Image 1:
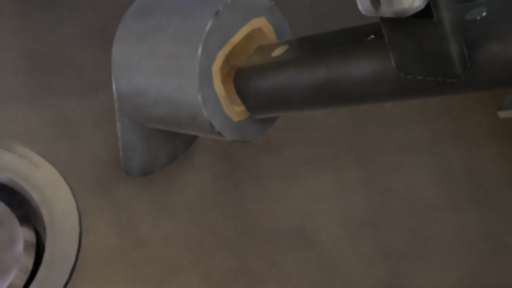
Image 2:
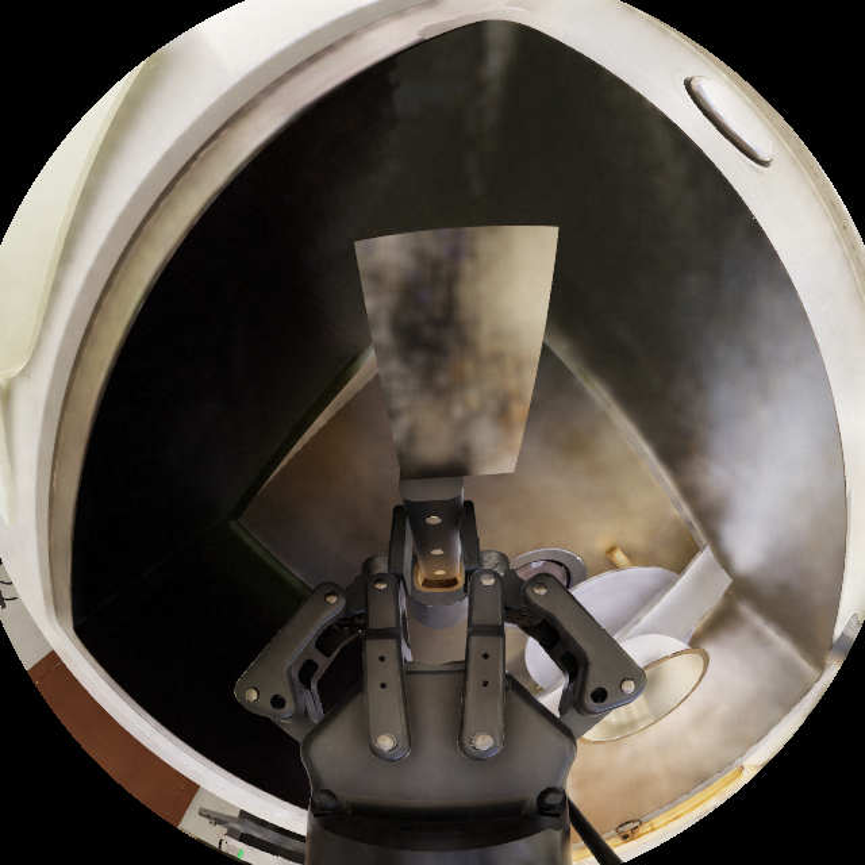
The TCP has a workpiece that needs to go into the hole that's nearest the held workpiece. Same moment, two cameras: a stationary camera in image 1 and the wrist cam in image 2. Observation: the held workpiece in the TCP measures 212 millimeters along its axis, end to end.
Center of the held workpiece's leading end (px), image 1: [260, 80]
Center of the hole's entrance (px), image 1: [249, 68]
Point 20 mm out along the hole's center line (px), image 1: [292, 73]
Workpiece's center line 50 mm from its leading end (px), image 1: [364, 63]
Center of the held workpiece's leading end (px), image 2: [440, 566]
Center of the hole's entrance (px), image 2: [438, 574]
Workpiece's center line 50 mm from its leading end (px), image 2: [436, 540]
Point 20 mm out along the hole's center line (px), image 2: [437, 559]
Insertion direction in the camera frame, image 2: [0.06, 0.82, 0.57]
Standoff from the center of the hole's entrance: 5 mm
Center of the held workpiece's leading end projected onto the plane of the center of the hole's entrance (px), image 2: [440, 569]
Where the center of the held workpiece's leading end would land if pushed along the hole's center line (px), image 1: [250, 79]
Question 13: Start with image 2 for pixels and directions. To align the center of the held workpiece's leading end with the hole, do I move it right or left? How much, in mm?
Left, 2 mm
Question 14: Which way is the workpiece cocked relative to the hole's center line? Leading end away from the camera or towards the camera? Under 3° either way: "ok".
Away
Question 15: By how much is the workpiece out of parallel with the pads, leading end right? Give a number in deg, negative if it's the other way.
0
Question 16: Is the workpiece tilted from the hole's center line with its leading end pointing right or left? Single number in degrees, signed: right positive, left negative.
1
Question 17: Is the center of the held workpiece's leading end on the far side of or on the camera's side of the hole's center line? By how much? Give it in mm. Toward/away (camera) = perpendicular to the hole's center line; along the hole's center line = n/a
Far side, 4 mm
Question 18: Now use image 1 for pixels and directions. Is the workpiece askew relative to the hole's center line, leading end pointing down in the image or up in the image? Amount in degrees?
Down, 11°
